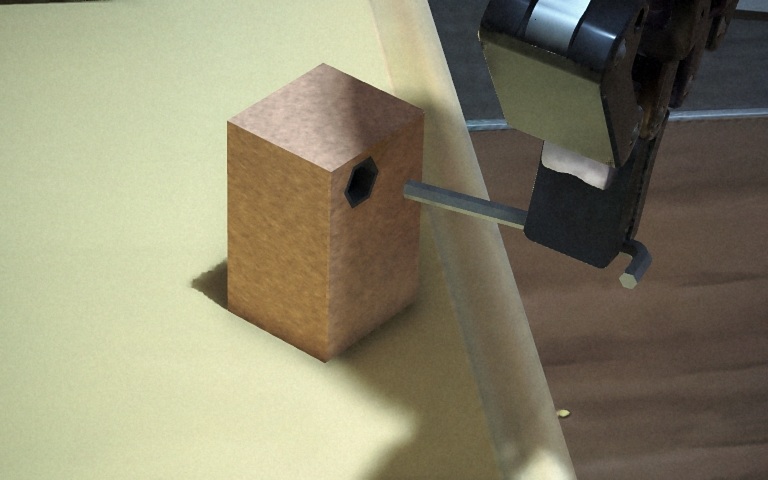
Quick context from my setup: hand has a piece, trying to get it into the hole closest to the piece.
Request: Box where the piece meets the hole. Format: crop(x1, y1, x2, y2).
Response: crop(270, 90, 540, 360)
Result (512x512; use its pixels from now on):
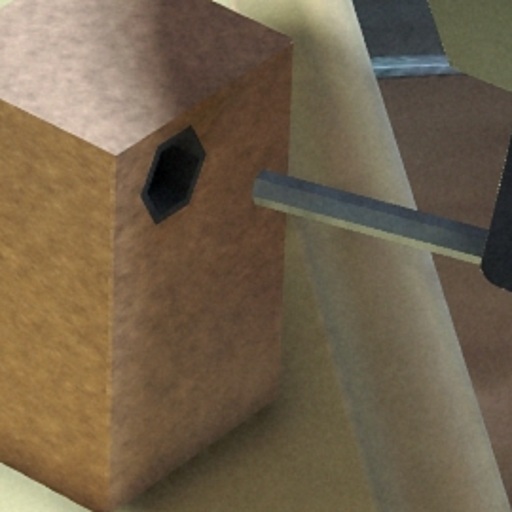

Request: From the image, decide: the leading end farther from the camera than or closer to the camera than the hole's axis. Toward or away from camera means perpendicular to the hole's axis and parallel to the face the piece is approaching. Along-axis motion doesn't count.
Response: Closer

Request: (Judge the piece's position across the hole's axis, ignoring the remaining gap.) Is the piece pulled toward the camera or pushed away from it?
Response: pulled

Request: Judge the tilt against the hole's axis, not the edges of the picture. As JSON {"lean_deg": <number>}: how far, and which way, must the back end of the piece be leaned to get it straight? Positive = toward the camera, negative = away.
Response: {"lean_deg": 10}

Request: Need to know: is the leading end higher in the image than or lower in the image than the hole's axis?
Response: Higher

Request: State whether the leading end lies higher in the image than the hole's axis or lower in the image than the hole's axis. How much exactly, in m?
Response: Higher, 0.003 m

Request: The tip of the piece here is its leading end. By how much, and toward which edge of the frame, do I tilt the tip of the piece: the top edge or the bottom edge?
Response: 10° toward the top edge

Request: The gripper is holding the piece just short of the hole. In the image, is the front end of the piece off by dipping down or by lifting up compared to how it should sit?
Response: down
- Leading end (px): (259, 186)
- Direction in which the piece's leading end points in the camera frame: [-0.90, -0.25, 0.35]
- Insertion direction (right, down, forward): [-0.77, -0.39, 0.51]
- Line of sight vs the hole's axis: 58°
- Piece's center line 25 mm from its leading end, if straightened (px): (419, 265)
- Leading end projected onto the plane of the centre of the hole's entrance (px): (175, 145)
